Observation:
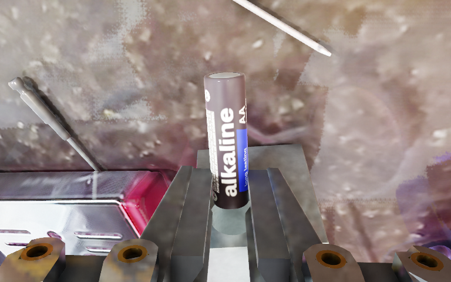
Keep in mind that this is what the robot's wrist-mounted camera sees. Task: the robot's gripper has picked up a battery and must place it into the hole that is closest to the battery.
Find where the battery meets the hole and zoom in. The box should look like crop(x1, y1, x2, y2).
crop(140, 62, 360, 282)
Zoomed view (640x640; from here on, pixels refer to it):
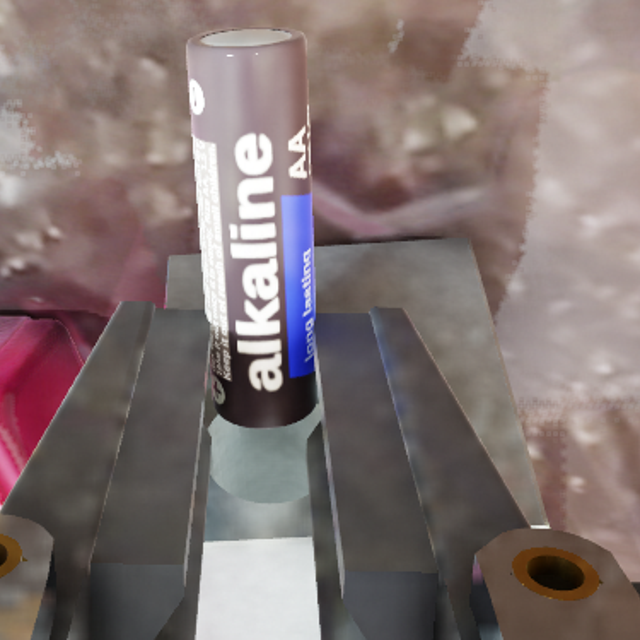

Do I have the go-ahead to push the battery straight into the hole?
No. Swing the battery's tail end 18° to the near side, pivoting on its leading end. Then guide it straight in.
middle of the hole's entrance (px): (272, 444)
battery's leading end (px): (266, 411)
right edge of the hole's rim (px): (341, 438)
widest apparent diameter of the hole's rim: 140 px
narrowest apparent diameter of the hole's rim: 111 px
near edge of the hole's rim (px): (277, 503)
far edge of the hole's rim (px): (267, 392)
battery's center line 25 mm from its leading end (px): (256, 237)
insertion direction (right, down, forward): [0.07, 0.77, 0.63]
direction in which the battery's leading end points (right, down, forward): [0.05, 0.93, 0.36]
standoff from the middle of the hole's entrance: 9 mm
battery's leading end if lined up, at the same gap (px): (268, 401)
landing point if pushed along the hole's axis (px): (270, 454)
